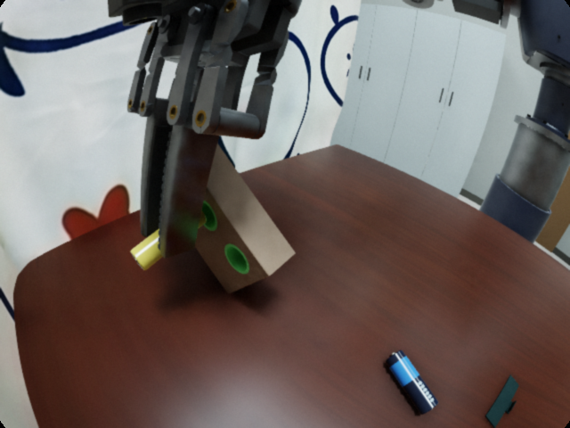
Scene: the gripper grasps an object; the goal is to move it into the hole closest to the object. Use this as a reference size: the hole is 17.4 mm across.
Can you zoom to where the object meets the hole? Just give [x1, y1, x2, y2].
[130, 170, 250, 290]
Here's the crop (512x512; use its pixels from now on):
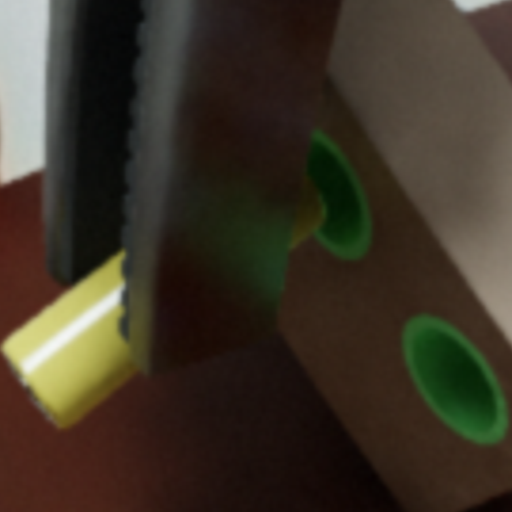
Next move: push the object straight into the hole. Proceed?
Not yet. Tilt the object's back end 9 deg up in the image and 6 deg toward the camera, pivoting on its leading end. Shift the object 3 mm down in the image. Then guide it straight in.
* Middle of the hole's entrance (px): (324, 193)
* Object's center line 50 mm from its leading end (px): (29, 390)
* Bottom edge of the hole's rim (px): (351, 246)
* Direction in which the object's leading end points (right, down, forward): [0.59, -0.55, 0.59]
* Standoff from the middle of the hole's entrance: 2 mm
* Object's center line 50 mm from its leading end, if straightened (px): (2, 339)
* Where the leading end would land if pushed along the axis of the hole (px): (312, 174)
